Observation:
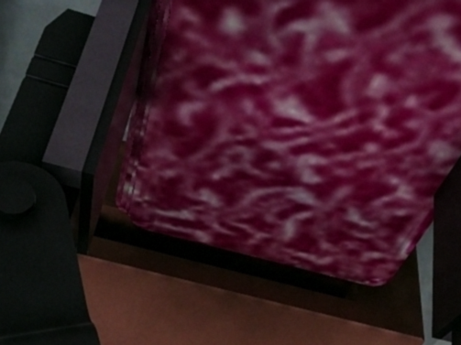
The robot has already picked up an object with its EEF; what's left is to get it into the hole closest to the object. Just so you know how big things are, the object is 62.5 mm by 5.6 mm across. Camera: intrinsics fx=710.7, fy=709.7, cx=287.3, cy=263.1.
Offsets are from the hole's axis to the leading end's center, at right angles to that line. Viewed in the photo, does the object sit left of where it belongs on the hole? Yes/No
No
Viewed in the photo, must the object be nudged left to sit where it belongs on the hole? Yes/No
Yes
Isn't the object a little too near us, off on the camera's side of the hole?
Yes
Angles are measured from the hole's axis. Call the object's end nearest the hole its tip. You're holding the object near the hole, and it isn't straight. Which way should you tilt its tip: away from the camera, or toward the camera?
toward
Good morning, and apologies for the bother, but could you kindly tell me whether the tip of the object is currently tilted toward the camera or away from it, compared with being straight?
Away
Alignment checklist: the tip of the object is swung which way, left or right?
left
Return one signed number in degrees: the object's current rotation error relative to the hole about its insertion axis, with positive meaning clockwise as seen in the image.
-2
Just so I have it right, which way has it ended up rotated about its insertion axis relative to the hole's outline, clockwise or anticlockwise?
Anticlockwise
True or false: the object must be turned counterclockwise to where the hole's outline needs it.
False
